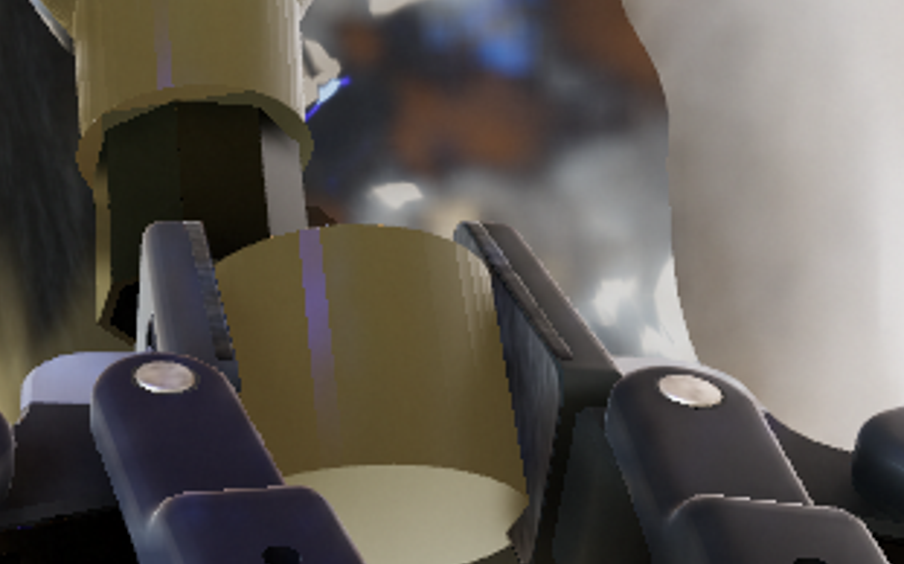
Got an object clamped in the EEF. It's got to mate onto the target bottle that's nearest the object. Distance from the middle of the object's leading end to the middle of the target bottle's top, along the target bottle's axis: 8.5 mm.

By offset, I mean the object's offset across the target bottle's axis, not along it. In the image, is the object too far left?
No
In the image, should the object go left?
Yes
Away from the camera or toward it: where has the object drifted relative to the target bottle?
Toward it
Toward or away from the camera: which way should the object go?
Away from the camera
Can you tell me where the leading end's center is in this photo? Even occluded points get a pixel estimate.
(337, 298)
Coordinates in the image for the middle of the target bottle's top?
(205, 311)
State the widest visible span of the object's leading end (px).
303 px
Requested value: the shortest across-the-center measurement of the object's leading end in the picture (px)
143 px
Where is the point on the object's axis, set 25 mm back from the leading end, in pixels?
(362, 523)
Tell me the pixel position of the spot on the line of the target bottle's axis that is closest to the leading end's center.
(209, 375)
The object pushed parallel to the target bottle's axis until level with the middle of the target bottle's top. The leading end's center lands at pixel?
(329, 231)
